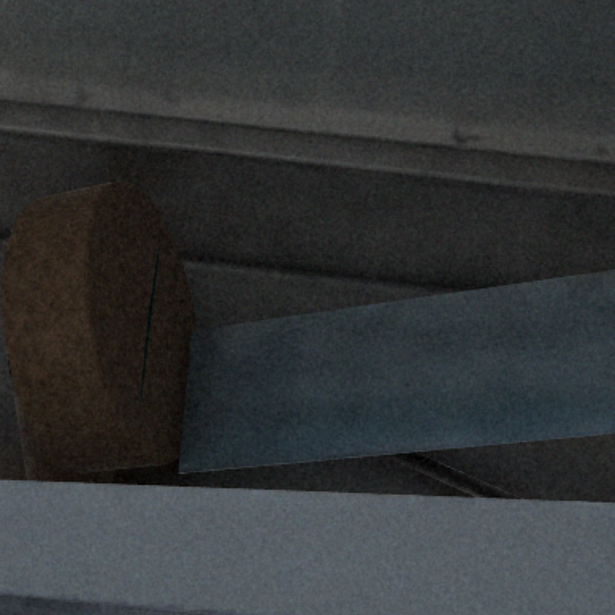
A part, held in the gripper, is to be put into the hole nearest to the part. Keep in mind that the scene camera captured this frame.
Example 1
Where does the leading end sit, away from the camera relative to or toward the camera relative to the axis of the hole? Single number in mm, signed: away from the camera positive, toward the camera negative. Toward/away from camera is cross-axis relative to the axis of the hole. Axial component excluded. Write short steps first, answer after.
Leading end at [185, 398], hole at [149, 320]
Gap along the axis ≈ 0.4 mm
Pushed straight in, it lands at [184, 398]
Its miss has a component of 22.5 px away from the camera
Scale that way ≈ 1.22 px/mm
Offset = 22.5 / 1.22 = 18.4 mm
So: 18.4
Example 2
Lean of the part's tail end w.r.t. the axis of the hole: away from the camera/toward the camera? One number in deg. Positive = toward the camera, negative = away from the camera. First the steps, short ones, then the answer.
If it were straight, the part would be seen about 70° from end-on
It's seen about 71° from end-on
Its tail end leans 71 - 70 = 1° away from the camera, so its leading end points toward the camera
So: -1
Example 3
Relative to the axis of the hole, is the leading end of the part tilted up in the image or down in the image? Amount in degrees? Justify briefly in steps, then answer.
Leading end at [185, 398]
50 mm back along its center line: [353, 378]
If it were straight, that would be at [352, 376]
The difference has a component of 2.5 px down in the image
At about 3.61 px/mm, that's 2.5 / 3.61 = 0.7 mm
Its tail end leans asin(0.7 / 50) = 1° that way, so its leading end points up in the image
So: 1° up
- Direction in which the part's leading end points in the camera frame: [-0.91, 0.16, 0.37]
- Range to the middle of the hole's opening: 30.9 cm
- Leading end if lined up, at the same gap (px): [150, 319]
